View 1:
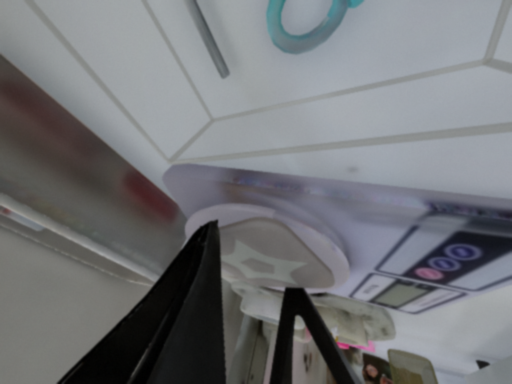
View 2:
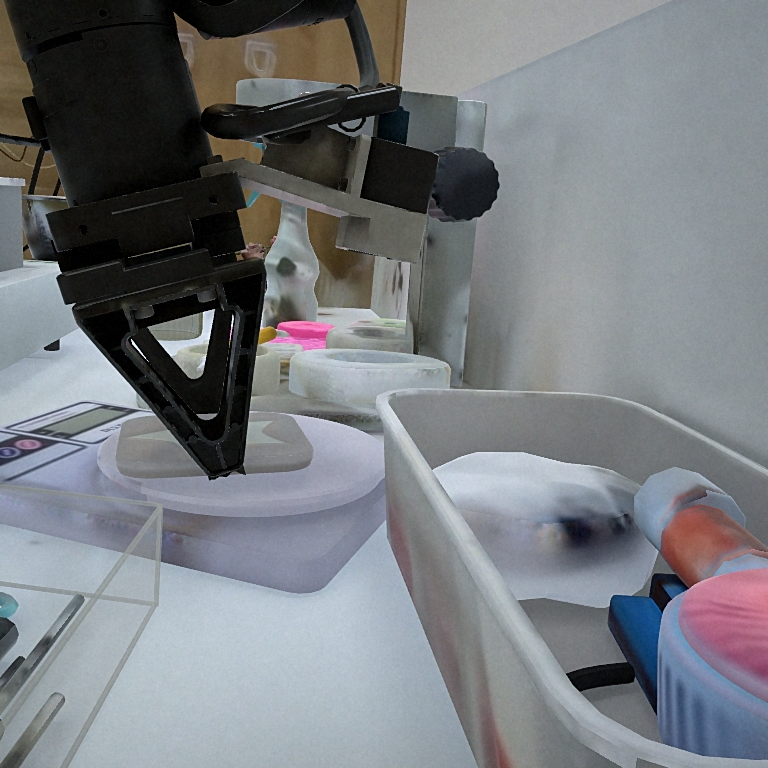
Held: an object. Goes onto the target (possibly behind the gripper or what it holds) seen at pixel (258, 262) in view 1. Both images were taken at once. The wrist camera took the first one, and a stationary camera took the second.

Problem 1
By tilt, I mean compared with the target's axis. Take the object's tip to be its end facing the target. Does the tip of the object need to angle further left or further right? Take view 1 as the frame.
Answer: Further right
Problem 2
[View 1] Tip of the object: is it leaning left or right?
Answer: Left.
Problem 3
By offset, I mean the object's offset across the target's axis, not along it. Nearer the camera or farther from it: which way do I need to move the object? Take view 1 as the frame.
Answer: Farther from it.
